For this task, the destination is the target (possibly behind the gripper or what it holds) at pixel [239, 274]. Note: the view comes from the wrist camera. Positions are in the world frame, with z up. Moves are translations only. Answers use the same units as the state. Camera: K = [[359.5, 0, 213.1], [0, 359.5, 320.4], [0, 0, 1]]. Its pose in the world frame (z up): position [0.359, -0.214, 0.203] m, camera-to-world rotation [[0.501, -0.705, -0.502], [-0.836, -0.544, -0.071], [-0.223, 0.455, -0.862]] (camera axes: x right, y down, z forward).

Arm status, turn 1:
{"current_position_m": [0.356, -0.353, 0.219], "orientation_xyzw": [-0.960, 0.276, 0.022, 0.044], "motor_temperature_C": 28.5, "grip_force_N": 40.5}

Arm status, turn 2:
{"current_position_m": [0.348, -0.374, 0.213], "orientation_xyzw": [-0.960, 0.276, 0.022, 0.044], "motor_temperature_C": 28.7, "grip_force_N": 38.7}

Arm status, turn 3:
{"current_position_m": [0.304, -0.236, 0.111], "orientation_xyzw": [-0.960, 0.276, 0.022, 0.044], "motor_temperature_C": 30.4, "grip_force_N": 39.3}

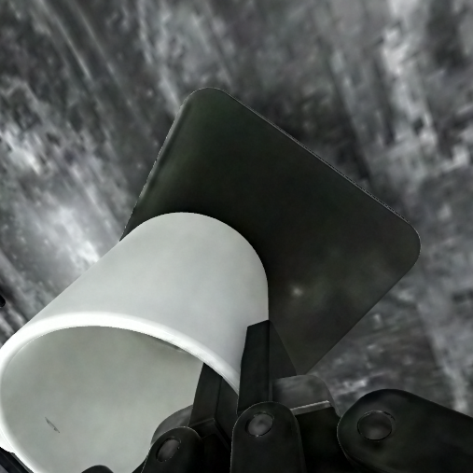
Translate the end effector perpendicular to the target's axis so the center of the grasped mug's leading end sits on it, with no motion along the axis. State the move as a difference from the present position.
[0.018, -0.018, 0.000]

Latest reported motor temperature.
30.4 C
